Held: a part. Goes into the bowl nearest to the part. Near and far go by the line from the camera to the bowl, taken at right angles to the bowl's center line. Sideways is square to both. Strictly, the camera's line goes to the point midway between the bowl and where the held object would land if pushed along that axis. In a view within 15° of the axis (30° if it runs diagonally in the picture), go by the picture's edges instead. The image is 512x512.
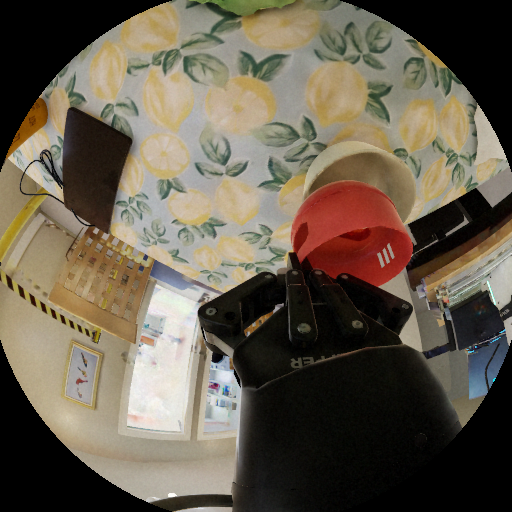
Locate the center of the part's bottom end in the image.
[341, 219]
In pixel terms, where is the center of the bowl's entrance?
[363, 209]
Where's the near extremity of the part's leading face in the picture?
[322, 185]
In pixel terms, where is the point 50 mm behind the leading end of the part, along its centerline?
[352, 254]
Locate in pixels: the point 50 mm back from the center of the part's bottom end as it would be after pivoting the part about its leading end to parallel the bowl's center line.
[352, 254]
